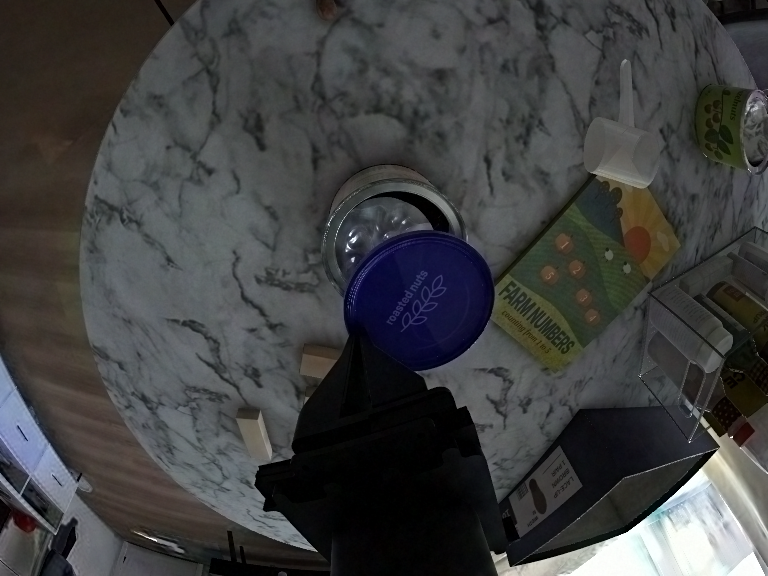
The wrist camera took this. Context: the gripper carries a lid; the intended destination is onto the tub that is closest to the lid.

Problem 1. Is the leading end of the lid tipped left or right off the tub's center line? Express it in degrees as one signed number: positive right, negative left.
-4
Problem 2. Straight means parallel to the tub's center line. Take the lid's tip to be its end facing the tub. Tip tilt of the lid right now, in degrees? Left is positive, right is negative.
+4°
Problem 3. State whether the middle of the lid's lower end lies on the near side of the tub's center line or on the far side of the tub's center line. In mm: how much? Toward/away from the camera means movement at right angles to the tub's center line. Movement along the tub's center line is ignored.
29.0 mm to the far side
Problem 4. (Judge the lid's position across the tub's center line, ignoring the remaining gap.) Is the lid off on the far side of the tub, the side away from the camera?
Yes
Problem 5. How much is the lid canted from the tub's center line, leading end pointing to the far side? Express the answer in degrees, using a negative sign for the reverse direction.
2
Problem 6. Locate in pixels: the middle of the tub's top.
[396, 252]
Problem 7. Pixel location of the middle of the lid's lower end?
[420, 304]
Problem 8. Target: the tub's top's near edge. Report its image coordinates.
[373, 181]
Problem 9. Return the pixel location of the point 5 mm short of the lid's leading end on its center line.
[422, 308]
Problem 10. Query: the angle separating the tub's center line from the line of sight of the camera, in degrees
23
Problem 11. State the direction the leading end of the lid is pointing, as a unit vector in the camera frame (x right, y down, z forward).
[-0.13, -0.41, 0.90]
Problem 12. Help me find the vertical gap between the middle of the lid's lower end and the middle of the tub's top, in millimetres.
13.9
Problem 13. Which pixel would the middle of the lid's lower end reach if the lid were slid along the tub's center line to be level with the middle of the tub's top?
[416, 292]
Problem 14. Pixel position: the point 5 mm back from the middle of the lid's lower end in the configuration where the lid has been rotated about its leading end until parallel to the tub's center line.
[421, 308]
